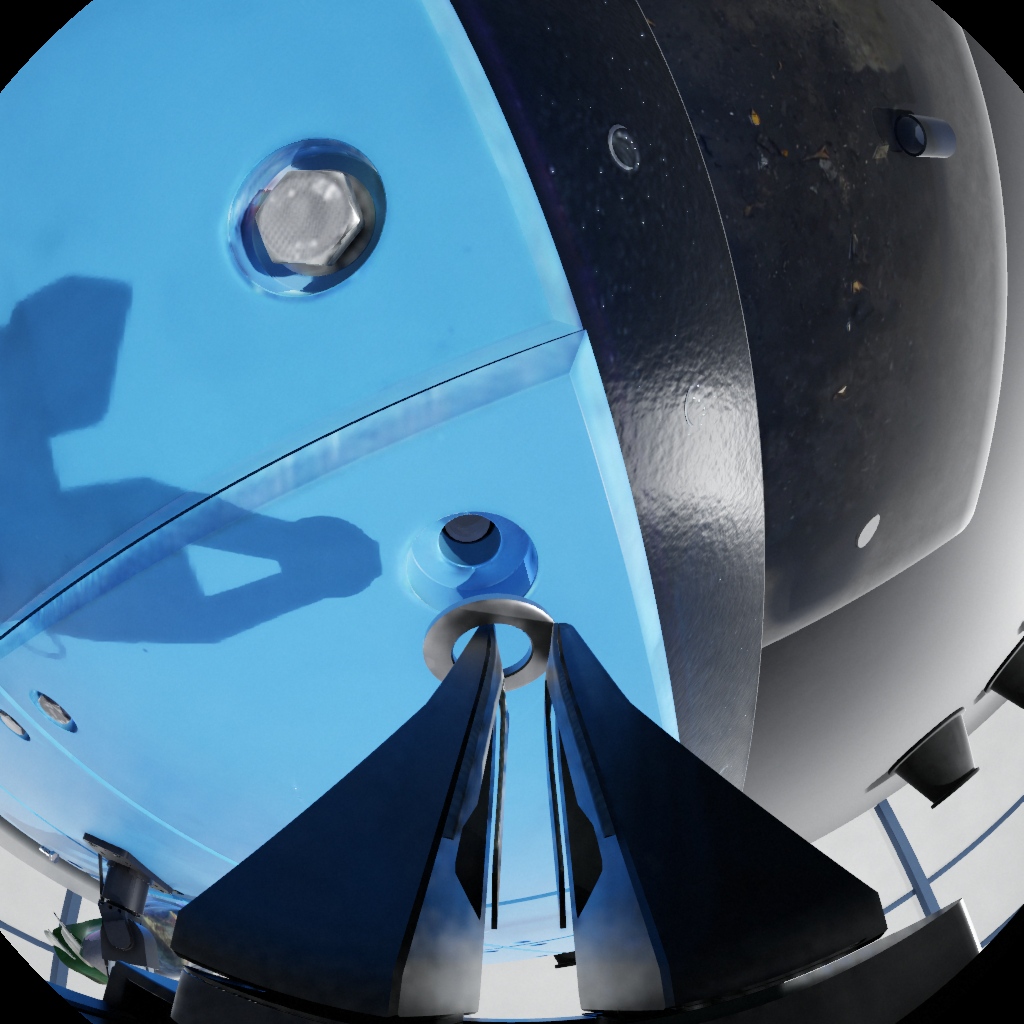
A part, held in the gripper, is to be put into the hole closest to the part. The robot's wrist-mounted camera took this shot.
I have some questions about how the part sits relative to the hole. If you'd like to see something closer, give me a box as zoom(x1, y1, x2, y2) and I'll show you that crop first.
zoom(350, 380, 710, 740)
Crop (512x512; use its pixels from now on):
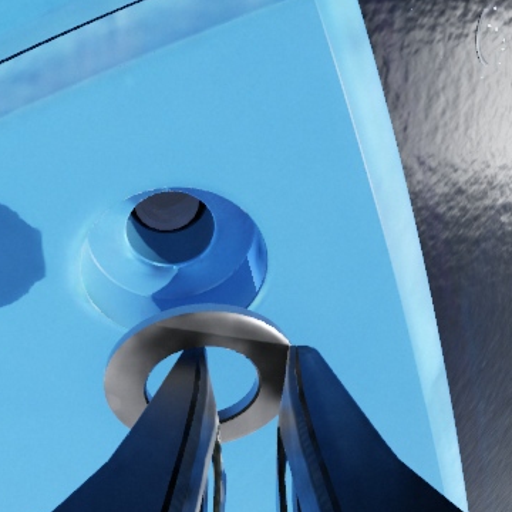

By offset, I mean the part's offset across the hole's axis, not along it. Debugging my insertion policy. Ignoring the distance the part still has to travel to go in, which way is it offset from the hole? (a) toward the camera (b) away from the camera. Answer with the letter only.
a

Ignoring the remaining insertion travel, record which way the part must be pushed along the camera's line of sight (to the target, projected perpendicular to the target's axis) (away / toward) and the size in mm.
Away, 9.3 mm

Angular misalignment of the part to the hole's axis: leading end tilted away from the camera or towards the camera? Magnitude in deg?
1° away

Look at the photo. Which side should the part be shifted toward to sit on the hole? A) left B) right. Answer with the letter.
A

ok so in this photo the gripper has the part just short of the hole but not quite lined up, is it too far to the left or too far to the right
too far to the right
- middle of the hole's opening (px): (174, 269)
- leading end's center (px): (201, 376)
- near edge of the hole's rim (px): (165, 188)
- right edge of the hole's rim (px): (267, 259)
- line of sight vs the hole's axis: 37°
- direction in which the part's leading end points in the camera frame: [-0.13, -0.48, 0.87]
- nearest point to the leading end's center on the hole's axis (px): (189, 416)
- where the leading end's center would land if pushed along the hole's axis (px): (182, 232)
